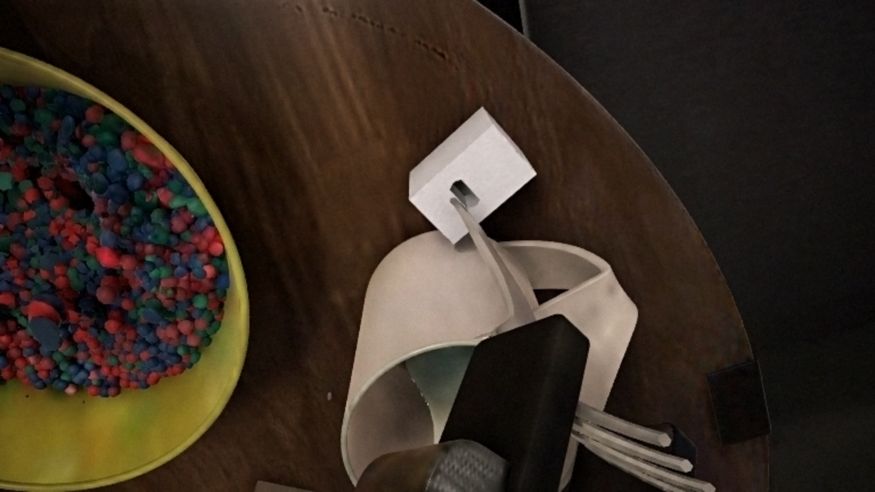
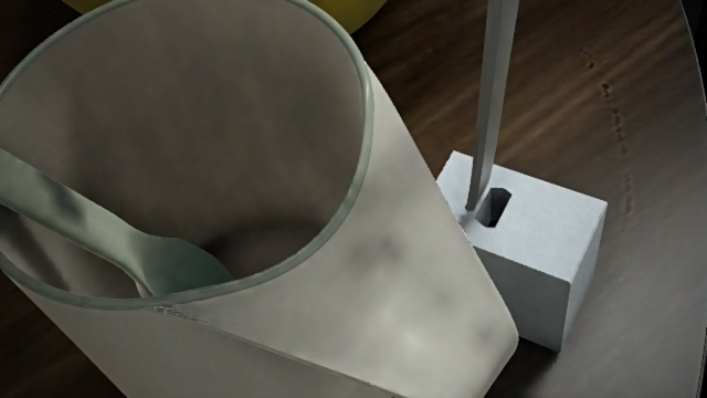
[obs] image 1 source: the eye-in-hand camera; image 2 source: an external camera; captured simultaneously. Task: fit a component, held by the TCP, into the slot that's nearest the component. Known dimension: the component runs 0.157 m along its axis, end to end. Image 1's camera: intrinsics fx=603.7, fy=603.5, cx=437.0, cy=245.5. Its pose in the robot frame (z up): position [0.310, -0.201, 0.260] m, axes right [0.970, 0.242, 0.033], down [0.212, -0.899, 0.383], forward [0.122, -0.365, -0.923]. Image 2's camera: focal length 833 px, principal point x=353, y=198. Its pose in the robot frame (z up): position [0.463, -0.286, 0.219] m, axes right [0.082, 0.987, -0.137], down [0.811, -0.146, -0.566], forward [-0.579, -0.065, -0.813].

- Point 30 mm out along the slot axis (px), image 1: x=471, y=221
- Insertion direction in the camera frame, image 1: [-0.03, -0.38, 0.92]
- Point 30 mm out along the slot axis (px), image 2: x=492, y=132
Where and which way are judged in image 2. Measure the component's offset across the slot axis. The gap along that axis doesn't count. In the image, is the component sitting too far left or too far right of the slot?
Left
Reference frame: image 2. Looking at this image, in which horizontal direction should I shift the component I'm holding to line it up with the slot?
To the right.
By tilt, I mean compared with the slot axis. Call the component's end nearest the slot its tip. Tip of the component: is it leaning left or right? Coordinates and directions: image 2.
Left.
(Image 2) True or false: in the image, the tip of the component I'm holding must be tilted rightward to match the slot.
True
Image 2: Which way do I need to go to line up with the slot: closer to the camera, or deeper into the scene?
Closer to the camera.
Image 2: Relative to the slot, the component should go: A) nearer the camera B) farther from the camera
A
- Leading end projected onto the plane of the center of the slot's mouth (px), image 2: x=476, y=205
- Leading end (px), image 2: x=476, y=197
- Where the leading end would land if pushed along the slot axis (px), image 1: x=458, y=203
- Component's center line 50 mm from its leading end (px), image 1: x=485, y=251
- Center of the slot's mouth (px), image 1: x=464, y=194
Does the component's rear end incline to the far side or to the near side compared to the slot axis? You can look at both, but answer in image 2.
Near side
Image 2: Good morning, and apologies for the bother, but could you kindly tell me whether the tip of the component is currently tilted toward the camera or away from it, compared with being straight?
Away
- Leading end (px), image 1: x=459, y=206
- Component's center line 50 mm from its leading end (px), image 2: x=492, y=71
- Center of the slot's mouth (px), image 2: x=493, y=206
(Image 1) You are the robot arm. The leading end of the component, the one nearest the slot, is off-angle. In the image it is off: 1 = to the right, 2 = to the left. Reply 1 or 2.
2
